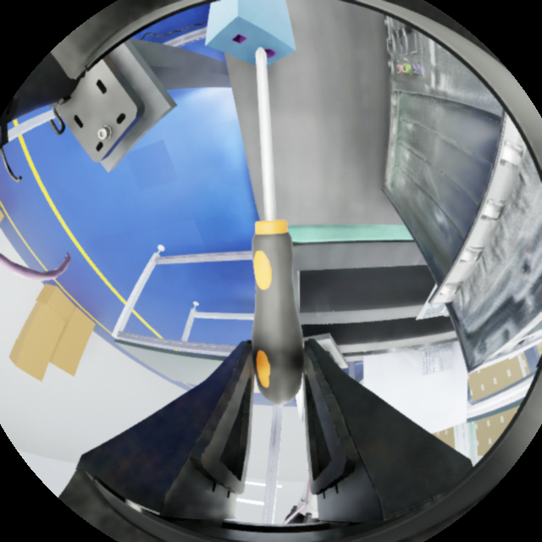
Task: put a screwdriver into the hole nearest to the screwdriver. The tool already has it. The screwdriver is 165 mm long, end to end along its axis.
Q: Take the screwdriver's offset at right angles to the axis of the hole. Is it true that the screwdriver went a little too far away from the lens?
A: No
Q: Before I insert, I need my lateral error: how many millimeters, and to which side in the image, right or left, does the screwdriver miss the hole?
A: 2.9 mm, left
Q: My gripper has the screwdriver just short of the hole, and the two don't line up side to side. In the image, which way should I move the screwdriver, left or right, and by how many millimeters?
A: Right, 2.9 mm
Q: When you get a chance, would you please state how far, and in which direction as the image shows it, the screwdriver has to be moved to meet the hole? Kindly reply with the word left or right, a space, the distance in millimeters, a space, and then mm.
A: right 2.9 mm
